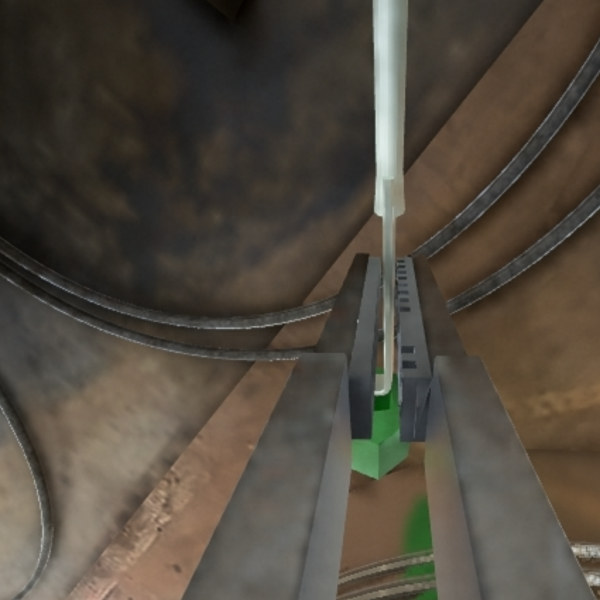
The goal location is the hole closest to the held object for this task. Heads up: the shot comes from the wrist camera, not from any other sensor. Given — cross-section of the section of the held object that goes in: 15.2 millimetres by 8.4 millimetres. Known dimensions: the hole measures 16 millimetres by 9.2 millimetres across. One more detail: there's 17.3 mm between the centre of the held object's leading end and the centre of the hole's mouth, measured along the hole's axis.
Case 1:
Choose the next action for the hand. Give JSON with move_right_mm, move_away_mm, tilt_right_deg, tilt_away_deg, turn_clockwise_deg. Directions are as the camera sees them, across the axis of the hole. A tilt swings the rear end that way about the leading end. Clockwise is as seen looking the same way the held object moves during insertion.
{"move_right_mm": 0.7, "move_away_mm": 3.1, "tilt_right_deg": 1, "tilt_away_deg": -8, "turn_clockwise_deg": -15}

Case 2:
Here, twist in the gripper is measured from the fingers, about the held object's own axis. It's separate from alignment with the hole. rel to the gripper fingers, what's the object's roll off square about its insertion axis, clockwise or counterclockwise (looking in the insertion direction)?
clockwise

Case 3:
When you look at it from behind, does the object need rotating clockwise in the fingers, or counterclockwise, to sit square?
counterclockwise
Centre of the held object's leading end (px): (370, 386)
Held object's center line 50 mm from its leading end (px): (363, 261)
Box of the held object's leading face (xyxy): [351, 375, 389, 397]
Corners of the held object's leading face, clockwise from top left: (355, 375), (389, 378), (386, 397), (351, 394)
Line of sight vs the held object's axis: 38°
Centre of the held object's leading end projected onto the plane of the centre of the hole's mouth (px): (371, 408)
